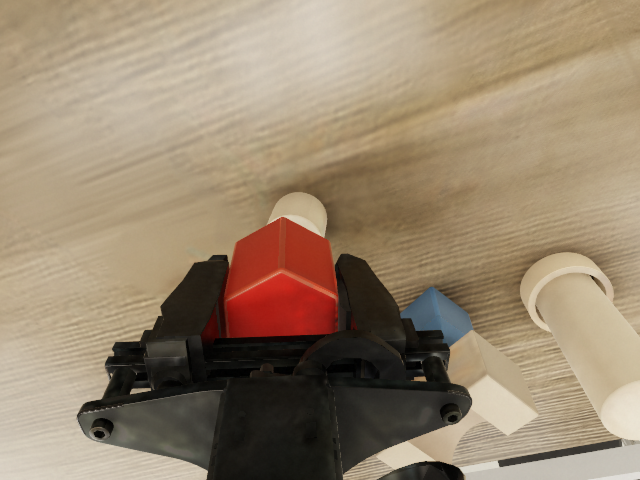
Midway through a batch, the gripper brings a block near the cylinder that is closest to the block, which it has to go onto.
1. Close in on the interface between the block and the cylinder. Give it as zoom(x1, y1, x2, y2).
zoom(190, 160, 380, 350)
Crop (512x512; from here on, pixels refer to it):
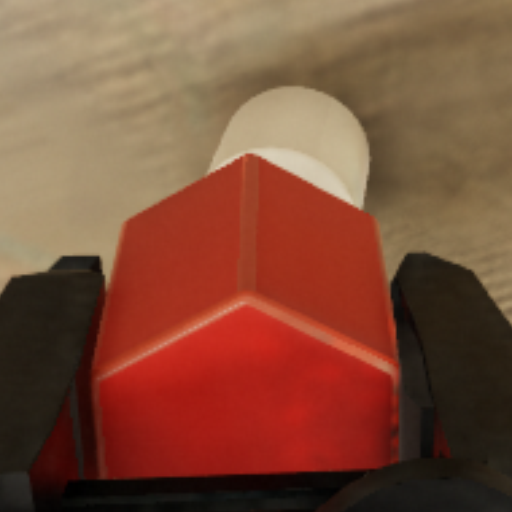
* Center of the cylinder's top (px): (275, 224)
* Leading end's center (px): (253, 281)
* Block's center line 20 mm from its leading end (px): (251, 356)
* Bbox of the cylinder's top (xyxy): [192, 148, 357, 295]
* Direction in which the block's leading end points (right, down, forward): [-0.06, -0.47, 0.88]

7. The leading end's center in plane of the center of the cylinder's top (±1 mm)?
No
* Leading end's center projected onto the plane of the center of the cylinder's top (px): (276, 204)

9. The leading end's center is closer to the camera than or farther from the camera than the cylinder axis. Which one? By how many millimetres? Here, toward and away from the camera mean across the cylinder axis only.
4 mm closer

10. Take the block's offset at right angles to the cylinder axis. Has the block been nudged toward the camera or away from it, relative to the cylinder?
Toward it

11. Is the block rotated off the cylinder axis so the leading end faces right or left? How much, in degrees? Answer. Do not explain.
8.2° left

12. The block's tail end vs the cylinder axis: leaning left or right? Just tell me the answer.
Right
